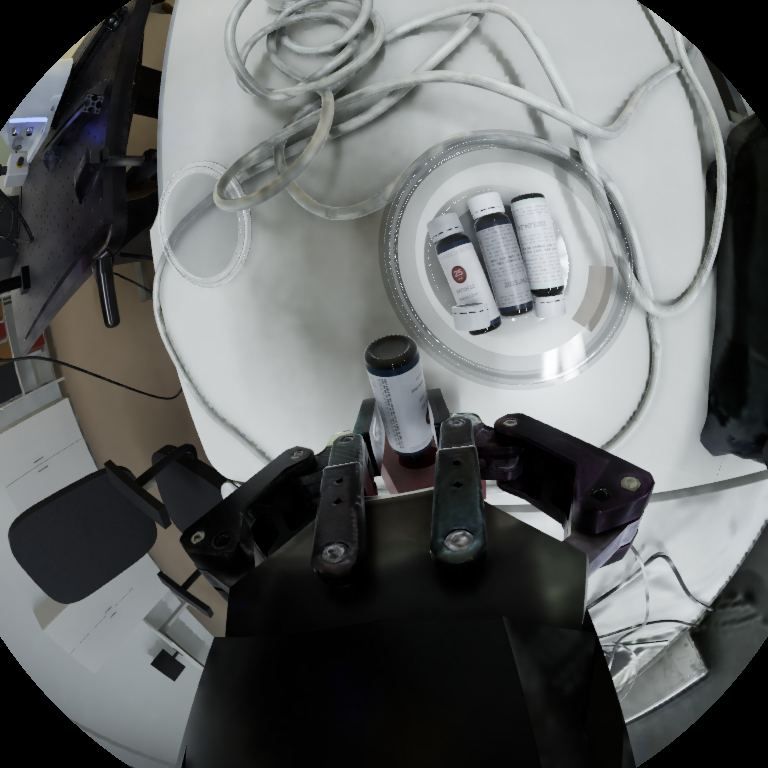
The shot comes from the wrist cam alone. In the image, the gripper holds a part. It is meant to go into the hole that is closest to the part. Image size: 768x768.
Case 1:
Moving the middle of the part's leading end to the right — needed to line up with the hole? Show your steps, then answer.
Leading end at (414, 451), hole at (419, 456)
Gap along the axis ≈ 4.7 mm
Pushed straight in, it lands at (415, 458)
Its miss has a component of 4.5 px to the left
Scale that way ≈ 1.74 px/mm
Offset = 4.5 / 1.74 = 2.6 mm
Answer: yes
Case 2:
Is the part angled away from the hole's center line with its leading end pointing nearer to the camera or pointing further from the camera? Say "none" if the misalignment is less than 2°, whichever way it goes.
further
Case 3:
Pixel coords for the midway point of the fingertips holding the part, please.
(405, 411)
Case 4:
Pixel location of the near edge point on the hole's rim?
(421, 468)
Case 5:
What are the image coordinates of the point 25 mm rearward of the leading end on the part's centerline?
(407, 421)
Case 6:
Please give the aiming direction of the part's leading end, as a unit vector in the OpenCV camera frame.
[0.21, 0.76, 0.61]
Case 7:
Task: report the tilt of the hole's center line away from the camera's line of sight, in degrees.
58
